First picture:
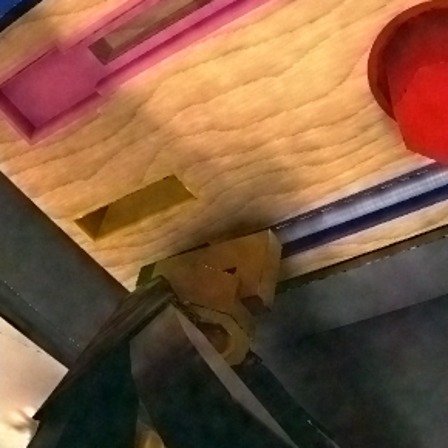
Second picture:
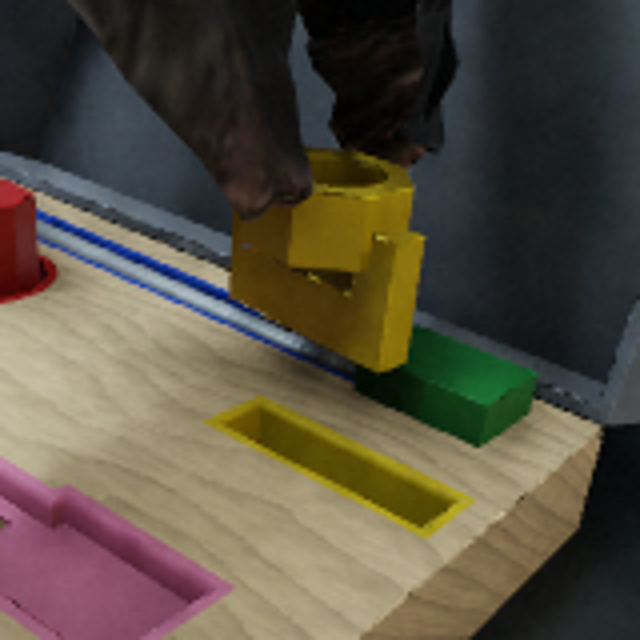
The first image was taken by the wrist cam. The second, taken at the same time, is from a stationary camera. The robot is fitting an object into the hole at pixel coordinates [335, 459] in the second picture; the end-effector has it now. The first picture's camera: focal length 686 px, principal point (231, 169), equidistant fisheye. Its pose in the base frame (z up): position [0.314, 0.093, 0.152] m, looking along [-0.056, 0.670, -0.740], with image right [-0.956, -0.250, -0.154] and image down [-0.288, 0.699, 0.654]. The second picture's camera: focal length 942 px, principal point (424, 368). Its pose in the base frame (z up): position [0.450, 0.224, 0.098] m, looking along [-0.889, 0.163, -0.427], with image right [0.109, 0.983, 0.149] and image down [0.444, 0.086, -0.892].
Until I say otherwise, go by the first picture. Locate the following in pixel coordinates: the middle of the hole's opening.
(131, 210)

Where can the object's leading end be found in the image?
(217, 253)

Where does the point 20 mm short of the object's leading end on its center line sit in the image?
(202, 312)

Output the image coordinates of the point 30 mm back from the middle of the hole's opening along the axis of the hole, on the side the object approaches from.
(101, 293)

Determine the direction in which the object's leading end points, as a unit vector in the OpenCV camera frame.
[0.17, -0.64, 0.75]

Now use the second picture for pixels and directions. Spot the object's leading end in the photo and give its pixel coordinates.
(313, 329)

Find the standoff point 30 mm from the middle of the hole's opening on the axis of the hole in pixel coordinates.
(358, 275)

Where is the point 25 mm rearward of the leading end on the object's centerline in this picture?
(327, 187)

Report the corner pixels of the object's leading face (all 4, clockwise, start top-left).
(227, 297), (256, 289), (407, 363), (379, 375)

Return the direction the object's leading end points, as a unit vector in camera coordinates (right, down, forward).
[-0.14, 0.88, 0.44]

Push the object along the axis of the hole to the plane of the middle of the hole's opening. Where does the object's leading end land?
(307, 380)

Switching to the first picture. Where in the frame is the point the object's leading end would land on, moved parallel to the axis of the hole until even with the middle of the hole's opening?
(223, 227)

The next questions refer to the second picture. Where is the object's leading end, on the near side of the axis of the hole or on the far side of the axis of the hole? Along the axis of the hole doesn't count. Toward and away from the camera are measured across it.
far side

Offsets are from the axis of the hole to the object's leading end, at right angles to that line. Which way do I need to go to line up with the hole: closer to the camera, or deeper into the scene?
Closer to the camera.

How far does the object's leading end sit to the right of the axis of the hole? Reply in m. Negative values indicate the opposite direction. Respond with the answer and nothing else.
-0.006

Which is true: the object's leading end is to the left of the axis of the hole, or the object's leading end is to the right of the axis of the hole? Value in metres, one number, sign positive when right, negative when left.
-0.006

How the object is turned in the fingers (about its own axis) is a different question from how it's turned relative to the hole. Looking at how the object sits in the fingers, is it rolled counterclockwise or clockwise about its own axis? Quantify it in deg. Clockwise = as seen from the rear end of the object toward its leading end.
clockwise, 6°

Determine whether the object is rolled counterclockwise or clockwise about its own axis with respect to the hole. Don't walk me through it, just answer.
clockwise

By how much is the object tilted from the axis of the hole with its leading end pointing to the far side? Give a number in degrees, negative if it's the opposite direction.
1

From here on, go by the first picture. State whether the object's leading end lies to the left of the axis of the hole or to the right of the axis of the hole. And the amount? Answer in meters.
right, 0.026 m

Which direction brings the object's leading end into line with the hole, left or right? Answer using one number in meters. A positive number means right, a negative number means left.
-0.026

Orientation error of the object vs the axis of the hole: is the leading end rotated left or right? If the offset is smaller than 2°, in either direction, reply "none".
none
